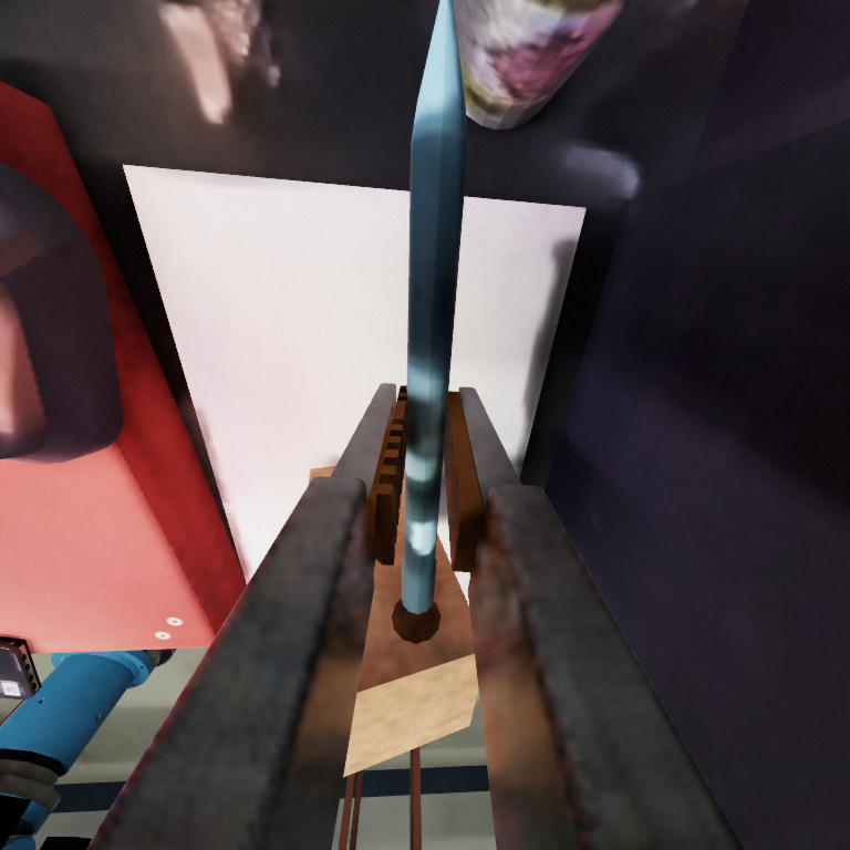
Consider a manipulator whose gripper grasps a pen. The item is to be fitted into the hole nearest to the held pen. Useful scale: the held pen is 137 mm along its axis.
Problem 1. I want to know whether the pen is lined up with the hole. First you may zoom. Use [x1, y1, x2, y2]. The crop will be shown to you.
[330, 490, 500, 660]
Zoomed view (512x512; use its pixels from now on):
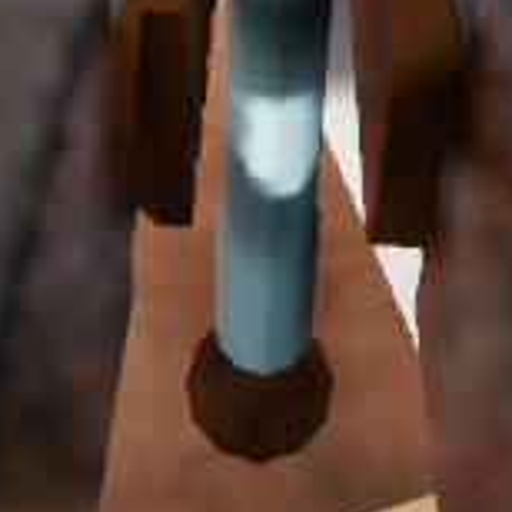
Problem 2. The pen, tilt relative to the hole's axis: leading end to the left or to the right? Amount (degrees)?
0°
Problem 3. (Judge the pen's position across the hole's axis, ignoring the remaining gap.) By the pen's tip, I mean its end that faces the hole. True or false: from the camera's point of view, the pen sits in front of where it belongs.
False
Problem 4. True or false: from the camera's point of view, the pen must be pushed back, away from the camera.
False
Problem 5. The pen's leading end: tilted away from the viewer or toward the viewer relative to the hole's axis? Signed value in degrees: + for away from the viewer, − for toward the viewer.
-1
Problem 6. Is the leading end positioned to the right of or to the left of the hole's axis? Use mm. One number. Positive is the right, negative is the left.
0
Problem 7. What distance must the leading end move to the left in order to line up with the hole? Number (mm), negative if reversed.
0
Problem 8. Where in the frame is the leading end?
(263, 332)
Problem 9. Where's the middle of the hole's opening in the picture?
(259, 380)
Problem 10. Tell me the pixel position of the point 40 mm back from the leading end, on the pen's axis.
(276, 60)
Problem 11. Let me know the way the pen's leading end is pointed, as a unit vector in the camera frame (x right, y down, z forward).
[-0.04, 0.91, 0.42]
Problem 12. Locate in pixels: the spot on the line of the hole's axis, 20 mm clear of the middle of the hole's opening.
(266, 259)
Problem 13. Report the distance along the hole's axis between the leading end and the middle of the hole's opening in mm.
2 mm
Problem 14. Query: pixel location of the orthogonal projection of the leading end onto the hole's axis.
(260, 370)
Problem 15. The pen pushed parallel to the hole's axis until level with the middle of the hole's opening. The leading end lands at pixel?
(262, 343)
